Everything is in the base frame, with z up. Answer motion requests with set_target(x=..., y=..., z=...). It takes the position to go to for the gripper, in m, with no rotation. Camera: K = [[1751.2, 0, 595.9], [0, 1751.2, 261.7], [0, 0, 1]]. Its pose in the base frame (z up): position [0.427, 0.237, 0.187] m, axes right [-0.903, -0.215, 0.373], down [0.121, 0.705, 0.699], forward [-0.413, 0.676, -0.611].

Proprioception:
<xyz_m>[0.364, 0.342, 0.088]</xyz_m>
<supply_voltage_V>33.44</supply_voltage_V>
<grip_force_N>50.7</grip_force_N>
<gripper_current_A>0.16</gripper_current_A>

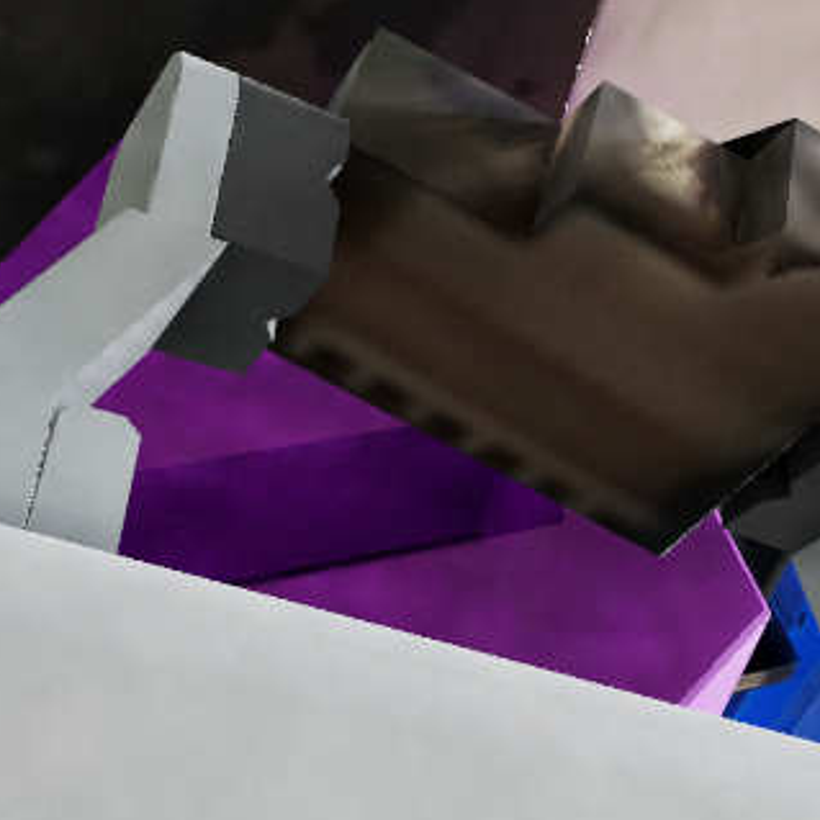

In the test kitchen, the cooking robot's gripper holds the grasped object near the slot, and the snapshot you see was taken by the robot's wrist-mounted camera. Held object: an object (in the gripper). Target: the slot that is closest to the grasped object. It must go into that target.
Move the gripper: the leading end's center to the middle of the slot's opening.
set_target(x=0.370, y=0.371, z=0.078)

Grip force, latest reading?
50.7 N
